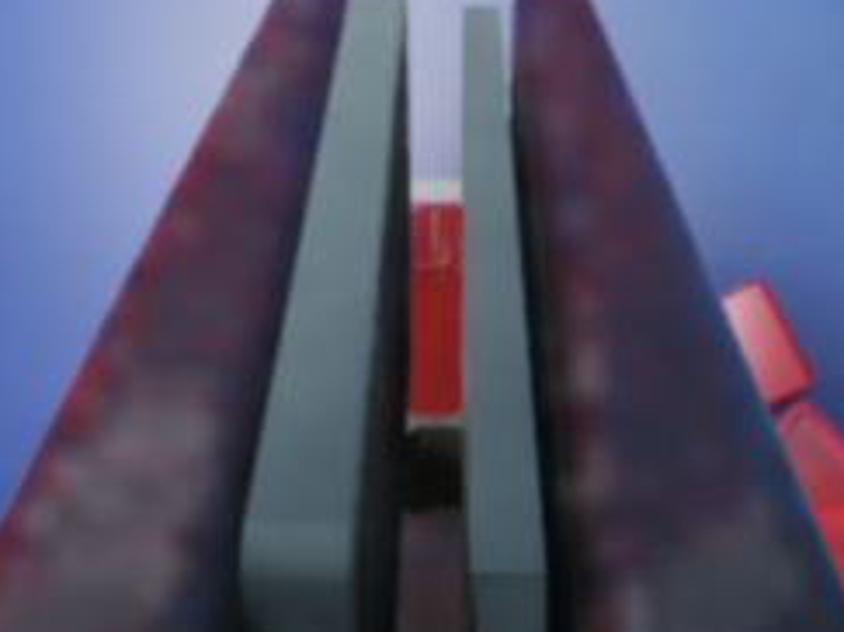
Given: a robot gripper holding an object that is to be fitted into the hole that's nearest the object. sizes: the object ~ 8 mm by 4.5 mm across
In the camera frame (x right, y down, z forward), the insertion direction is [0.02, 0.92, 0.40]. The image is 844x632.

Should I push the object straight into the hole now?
No. Tilt the object's back end 9 degrees away from the camera, pivoting on its leading end. Then push it straight in.

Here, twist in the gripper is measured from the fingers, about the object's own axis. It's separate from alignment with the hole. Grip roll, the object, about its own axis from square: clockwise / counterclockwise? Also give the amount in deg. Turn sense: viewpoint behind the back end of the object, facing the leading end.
1 degree clockwise
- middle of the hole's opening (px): [437, 468]
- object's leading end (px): [435, 378]
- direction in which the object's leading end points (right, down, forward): [0.00, 0.84, 0.54]
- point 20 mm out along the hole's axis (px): [429, 191]
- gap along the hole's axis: 0.0070 m
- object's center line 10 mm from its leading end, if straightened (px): [431, 237]
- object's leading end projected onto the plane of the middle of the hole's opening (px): [438, 470]
